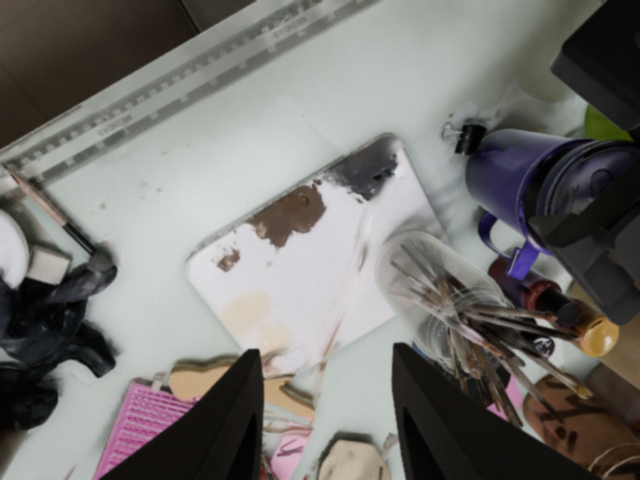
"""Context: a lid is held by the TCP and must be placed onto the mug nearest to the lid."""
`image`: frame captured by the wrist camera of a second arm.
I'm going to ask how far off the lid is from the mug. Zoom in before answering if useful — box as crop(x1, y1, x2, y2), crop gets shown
crop(410, 70, 640, 300)
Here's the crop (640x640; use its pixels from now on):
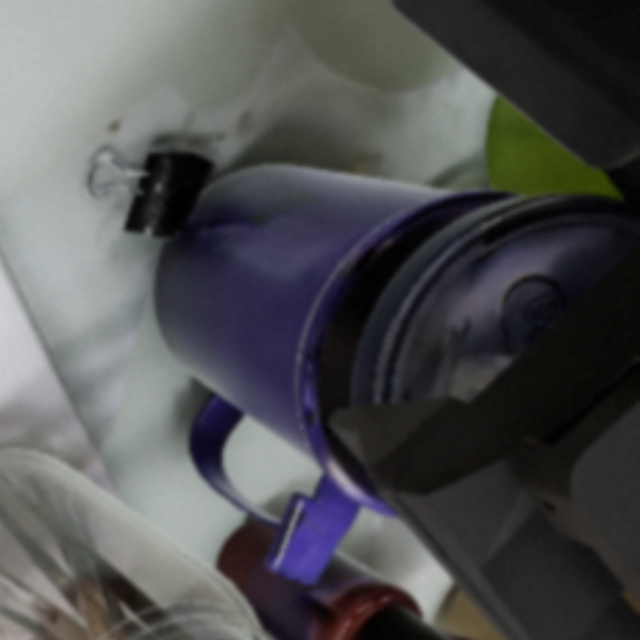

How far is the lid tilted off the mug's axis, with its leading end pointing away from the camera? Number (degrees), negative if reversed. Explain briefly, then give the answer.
If it were straight, the lid would be seen about 44° from end-on
It's seen about 37° from end-on
Its tail end leans 44 - 37 = 7° nearer to the camera, so its leading end points further from the camera
Final answer: 7

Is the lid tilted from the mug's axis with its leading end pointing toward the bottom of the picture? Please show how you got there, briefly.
Leading end at [530, 381]
10 mm back along its center line: [560, 387]
If it were straight, that would be at [563, 391]
The difference has a component of 3.1 px toward the top of the picture
At about 4.5 px/mm, that's 3.1 / 4.5 = 0.7 mm
Its tail end leans asin(0.7 / 10) = 4° that way, so its leading end points toward the bottom of the picture
Final answer: yes

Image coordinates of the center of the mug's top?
[460, 362]

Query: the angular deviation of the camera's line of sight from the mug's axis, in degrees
42 degrees

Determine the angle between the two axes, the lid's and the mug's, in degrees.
8 degrees
